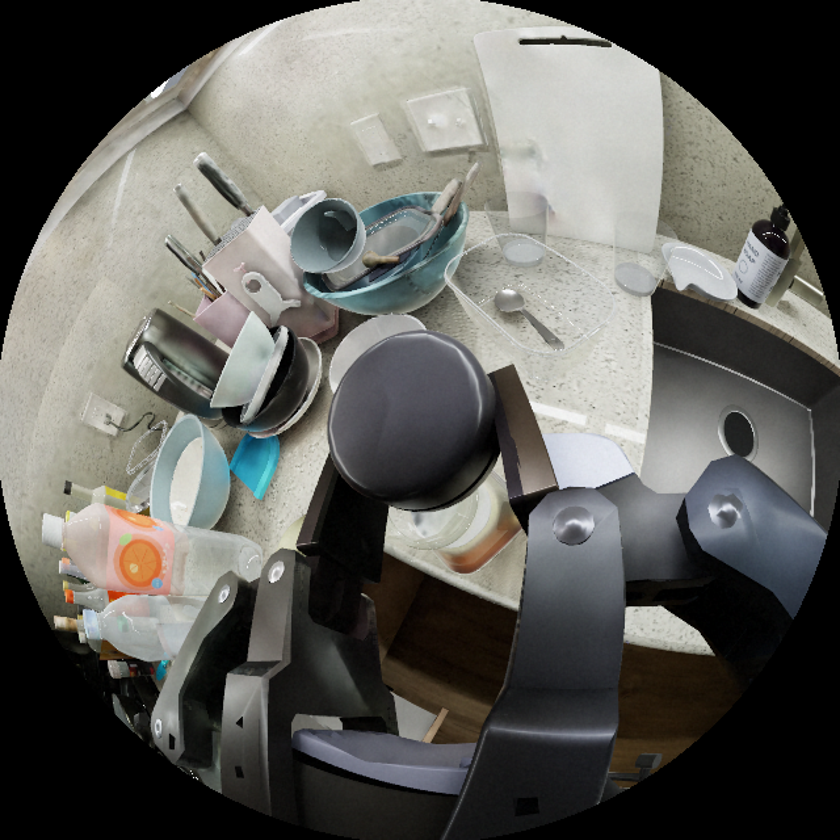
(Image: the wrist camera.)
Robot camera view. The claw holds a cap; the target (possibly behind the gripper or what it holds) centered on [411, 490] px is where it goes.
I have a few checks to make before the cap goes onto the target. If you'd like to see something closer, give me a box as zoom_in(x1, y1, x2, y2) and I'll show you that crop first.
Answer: zoom_in(260, 270, 600, 610)
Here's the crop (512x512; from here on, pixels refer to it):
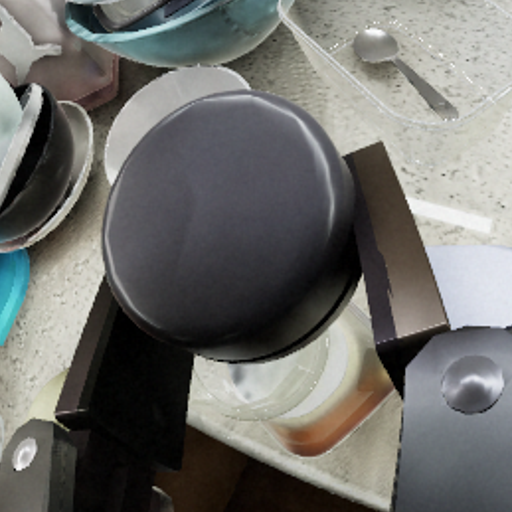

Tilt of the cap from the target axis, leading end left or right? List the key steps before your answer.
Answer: Leading end at [247, 239]
10 mm back along its center line: [218, 216]
If it were straight, that would be at [225, 215]
The difference has a component of 6.6 px left
At about 6.53 px/mm, that's 6.6 / 6.53 = 1.0 mm
Its back end leans asin(1.0 / 10) = 6° that way, so its leading end points right
Final answer: right

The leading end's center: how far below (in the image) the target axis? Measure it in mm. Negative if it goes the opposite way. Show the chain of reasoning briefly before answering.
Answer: Leading end at [247, 239], target at [228, 331]
Gap along the axis ≈ 22.1 mm
Pushed straight on, it lands at [281, 276]
Its miss has a component of 51.0 px up in the image
Scale that way ≈ 4.66 px/mm
Offset = 51.0 / 4.66 = 10.9 mm
Final answer: -10.9

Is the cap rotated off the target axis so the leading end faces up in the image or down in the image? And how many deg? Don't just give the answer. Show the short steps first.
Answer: Leading end at [247, 239]
10 mm back along its center line: [218, 216]
If it were straight, that would be at [225, 215]
The difference has a component of 0.3 px down in the image
At about 6.32 px/mm, that's 0.3 / 6.32 = 0.0 mm
Its back end leans asin(0.0 / 10) = 0° that way
Final answer: 0°
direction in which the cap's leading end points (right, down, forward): [0.42, 0.35, 0.83]
